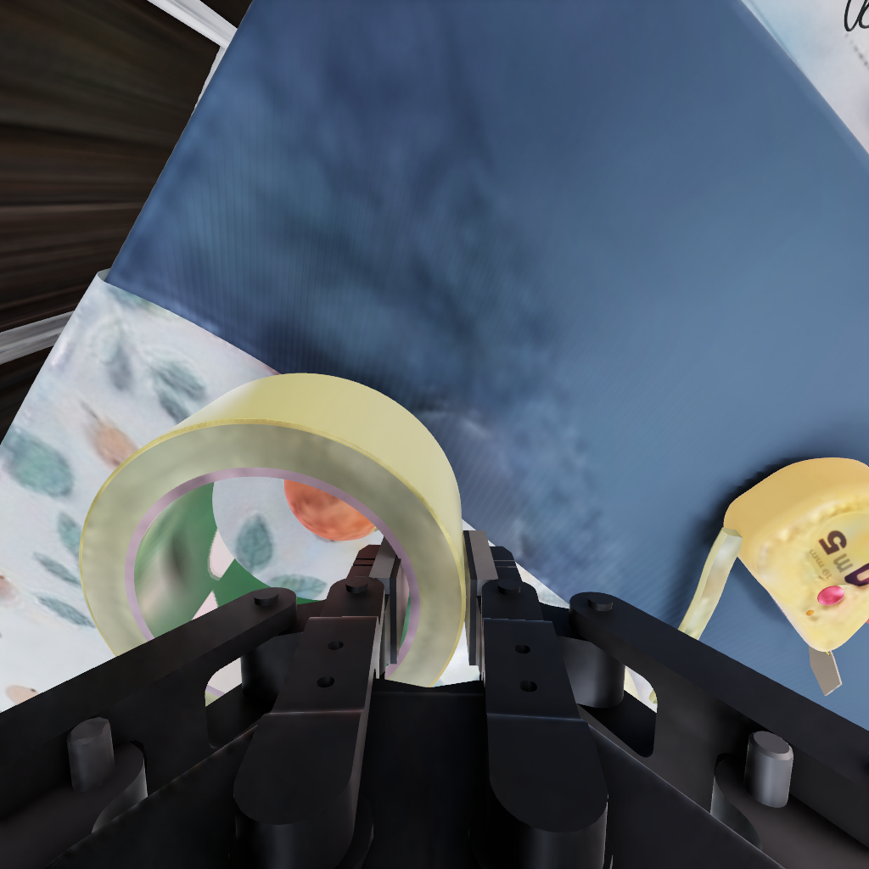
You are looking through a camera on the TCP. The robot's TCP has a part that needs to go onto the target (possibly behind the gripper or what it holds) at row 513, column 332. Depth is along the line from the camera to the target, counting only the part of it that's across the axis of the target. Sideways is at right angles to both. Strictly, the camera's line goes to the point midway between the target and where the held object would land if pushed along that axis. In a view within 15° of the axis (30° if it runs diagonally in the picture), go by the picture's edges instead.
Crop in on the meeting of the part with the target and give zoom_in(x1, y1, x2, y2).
zoom_in(60, 270, 550, 760)
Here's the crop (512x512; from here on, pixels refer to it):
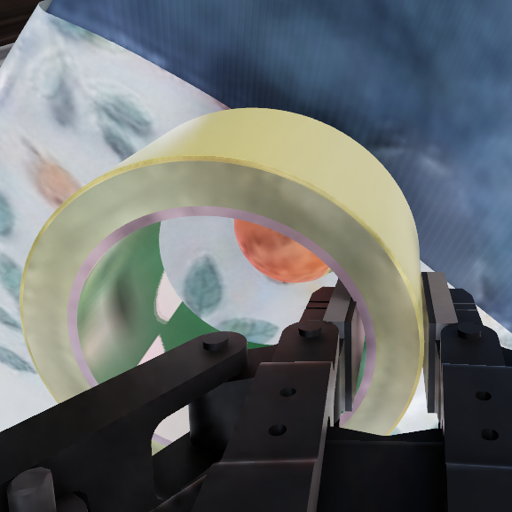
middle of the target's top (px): (284, 254)
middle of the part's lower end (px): (267, 255)
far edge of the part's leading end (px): (223, 367)
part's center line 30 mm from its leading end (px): (242, 307)
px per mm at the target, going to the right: 2.8
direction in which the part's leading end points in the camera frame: [0.02, -0.34, 0.94]
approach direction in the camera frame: [0.03, -0.43, 0.90]
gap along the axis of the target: 0.0065 m
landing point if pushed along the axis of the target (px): (272, 245)
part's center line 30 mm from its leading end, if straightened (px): (242, 314)

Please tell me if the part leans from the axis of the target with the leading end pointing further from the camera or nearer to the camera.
further

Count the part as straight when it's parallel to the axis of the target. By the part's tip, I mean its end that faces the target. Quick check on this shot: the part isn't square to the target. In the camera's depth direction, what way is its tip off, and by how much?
Away from the camera, 5°

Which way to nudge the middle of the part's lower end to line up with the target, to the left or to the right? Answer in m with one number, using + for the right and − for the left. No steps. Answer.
0.0053

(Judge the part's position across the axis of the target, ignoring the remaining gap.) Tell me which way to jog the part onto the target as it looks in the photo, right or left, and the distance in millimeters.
Right, 5.3 millimeters

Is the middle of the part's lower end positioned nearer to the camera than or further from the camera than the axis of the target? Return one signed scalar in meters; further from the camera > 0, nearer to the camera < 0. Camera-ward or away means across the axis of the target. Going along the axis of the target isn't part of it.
-0.0019

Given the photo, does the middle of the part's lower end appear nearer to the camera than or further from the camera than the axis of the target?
nearer

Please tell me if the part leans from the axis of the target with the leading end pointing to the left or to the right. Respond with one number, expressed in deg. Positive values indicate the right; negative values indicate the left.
2
